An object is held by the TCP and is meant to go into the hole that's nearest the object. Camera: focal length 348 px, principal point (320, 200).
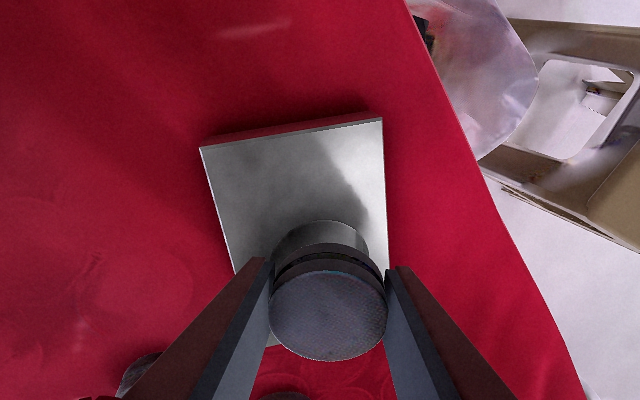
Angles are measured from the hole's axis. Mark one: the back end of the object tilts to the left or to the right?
left
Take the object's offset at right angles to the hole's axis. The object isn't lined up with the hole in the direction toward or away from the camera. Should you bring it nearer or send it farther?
Farther
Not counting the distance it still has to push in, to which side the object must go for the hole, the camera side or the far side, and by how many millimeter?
To the far side, 1 mm.
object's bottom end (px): (328, 287)
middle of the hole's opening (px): (320, 265)
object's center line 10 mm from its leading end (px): (327, 311)
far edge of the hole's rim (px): (331, 303)
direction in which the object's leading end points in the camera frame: [0.05, -0.44, 0.89]
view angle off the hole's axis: 35.8°
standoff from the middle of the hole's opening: 13 mm
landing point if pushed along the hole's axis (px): (321, 263)
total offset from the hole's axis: 1 mm
